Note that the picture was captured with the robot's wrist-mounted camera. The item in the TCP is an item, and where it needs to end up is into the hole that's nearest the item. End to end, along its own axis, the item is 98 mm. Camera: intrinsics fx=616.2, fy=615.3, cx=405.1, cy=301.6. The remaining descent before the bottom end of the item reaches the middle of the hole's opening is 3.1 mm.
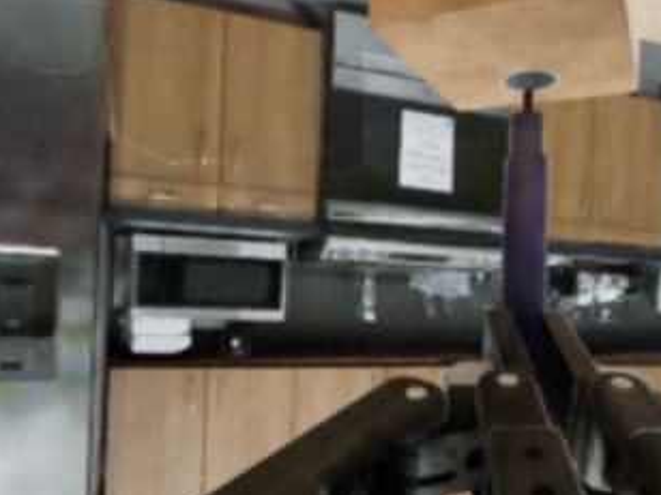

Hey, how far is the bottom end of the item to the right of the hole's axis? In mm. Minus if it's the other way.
-0.5
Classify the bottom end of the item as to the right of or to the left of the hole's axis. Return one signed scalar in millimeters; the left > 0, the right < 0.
0.5
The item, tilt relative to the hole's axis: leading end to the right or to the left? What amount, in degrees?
0°
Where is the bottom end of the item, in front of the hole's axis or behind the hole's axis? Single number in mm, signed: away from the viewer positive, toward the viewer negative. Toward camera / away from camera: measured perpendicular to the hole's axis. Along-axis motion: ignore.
-3.3
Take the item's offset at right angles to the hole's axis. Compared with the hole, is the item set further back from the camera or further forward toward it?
Further forward
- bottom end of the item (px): (528, 88)
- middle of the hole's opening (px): (530, 81)
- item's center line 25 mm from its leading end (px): (526, 180)
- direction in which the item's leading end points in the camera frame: [0.03, -1.00, 0.02]
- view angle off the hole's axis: 70°
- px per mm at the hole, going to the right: 3.7
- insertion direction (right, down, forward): [0.02, -1.00, 0.00]
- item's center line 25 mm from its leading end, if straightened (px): (526, 181)
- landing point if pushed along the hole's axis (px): (528, 77)
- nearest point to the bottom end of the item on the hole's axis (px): (529, 92)
